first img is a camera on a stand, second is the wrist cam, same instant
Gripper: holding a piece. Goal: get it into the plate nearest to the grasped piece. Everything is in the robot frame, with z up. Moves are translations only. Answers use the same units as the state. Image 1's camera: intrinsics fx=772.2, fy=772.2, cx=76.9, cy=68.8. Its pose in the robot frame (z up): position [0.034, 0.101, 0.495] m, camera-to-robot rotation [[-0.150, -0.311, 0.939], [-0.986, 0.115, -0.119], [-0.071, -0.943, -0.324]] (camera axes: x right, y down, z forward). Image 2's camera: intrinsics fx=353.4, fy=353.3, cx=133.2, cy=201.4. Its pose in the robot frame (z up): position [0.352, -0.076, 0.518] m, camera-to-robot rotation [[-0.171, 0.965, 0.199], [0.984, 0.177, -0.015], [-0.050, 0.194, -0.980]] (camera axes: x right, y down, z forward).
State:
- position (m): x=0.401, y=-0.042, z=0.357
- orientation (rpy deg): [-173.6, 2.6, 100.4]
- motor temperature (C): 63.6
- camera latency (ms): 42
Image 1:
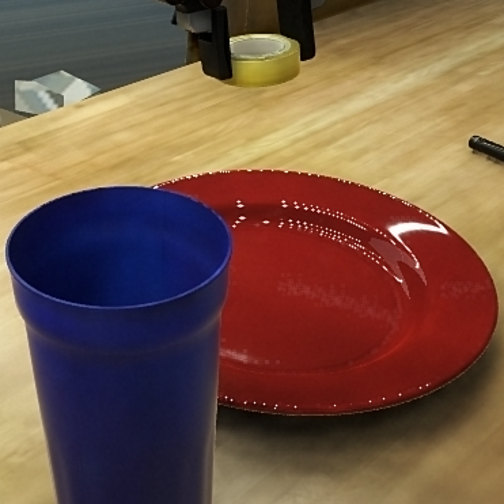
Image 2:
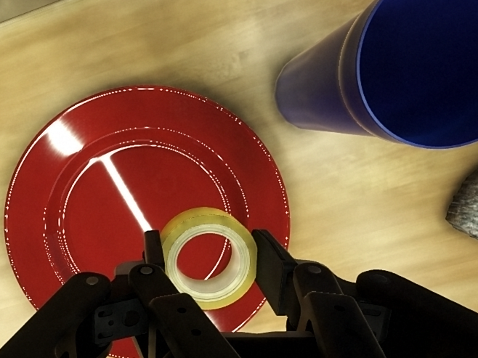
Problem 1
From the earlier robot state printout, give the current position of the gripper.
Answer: x=0.401, y=-0.042, z=0.357
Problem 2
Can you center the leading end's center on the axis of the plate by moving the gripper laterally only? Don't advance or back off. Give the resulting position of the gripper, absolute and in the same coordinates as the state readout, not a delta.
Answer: x=0.440, y=-0.067, z=0.357
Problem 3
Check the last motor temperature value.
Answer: 63.6 C
